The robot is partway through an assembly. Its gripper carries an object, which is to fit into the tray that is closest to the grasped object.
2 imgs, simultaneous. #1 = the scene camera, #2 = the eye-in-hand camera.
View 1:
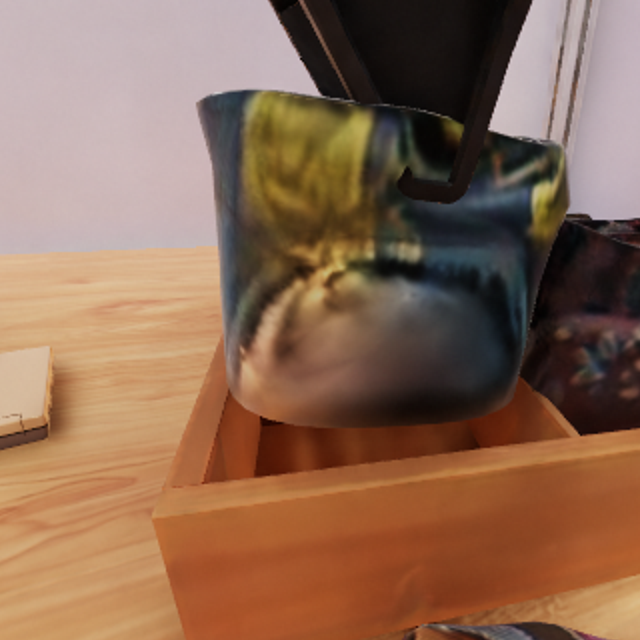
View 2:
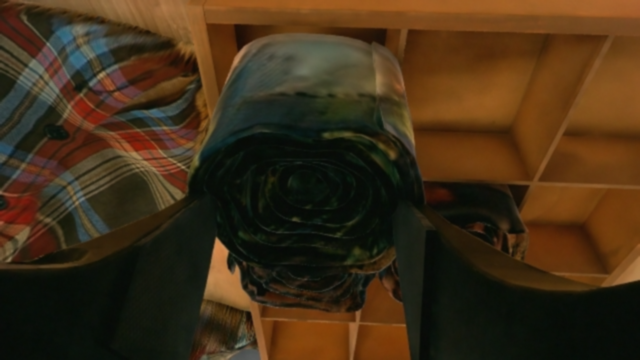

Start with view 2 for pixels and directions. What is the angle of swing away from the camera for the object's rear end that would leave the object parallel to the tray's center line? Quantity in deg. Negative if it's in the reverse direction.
-3.6

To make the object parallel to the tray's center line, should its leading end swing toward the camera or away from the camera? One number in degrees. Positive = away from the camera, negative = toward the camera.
3.6

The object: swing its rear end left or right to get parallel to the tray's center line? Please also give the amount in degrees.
Left, 0.3 degrees

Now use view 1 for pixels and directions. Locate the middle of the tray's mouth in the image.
(380, 370)

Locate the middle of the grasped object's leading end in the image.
(374, 349)

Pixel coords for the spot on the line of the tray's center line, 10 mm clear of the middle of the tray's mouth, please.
(381, 340)

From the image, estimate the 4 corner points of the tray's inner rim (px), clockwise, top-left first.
(247, 323), (468, 314), (574, 439), (200, 487)

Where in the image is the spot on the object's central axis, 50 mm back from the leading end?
(387, 174)

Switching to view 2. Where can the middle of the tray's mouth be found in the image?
(304, 110)

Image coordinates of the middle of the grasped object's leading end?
(316, 113)

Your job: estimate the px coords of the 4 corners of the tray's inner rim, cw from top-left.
(205, 21), (402, 27), (379, 176), (232, 170)

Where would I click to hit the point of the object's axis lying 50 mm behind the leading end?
(309, 193)

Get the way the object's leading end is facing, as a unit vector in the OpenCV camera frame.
[0.04, -0.73, 0.69]

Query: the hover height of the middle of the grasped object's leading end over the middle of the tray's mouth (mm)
4 mm

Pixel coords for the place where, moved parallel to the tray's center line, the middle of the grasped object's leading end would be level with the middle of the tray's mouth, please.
(316, 108)

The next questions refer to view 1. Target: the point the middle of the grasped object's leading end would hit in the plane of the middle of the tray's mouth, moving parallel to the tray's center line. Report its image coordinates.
(374, 362)

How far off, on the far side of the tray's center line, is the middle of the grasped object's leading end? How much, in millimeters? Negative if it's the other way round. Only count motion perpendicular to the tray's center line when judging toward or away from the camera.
6
